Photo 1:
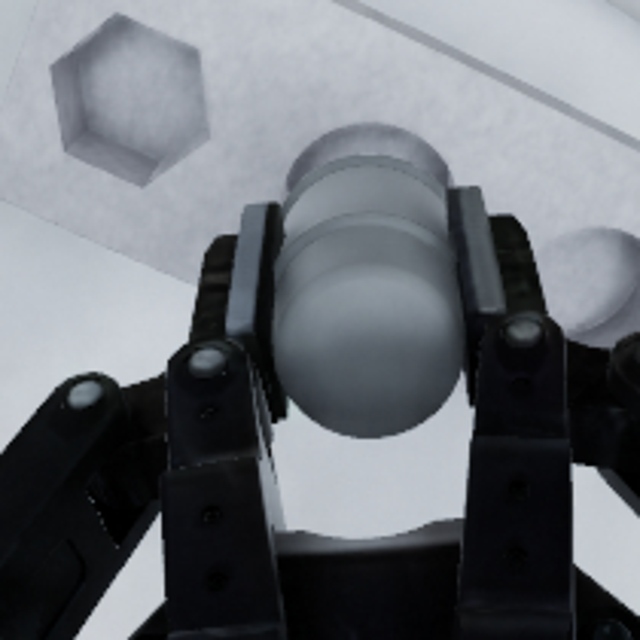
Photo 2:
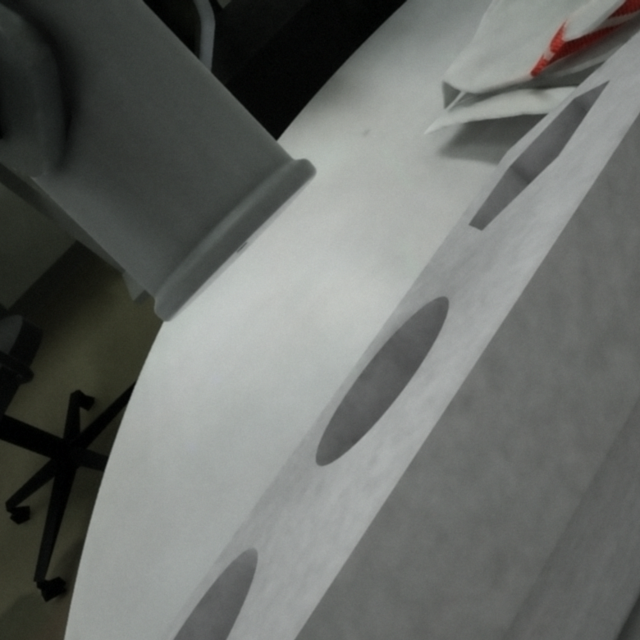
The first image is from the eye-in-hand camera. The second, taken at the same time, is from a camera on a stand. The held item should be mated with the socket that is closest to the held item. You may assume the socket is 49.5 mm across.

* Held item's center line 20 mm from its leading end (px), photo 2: (168, 172)
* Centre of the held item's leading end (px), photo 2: (244, 250)
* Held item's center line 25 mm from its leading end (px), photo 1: (369, 277)
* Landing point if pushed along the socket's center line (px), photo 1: (365, 189)
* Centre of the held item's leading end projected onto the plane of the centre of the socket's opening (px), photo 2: (392, 366)
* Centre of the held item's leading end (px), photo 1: (368, 250)
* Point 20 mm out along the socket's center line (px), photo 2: (310, 327)
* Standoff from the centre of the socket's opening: 41 mm
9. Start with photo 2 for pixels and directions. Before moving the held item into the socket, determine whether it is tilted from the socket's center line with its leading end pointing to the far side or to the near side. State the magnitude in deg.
Far side, 8°
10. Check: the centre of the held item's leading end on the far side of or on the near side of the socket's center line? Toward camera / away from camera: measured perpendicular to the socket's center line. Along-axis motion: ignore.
Near side
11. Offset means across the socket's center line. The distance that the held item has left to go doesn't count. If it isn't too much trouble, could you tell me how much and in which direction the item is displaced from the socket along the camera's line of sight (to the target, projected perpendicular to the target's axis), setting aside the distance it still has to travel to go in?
4 mm toward the camera
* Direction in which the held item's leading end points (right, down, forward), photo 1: [-0.09, -0.13, 0.99]
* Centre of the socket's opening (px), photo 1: (369, 209)
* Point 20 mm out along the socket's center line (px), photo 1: (371, 237)
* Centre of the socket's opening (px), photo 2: (378, 379)
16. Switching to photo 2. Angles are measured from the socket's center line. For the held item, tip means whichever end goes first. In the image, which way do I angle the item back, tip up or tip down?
Tip up
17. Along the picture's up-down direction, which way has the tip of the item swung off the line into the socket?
Downward
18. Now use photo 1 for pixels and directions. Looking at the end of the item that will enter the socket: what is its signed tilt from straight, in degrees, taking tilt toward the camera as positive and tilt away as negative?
-11°
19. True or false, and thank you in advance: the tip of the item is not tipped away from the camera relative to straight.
False
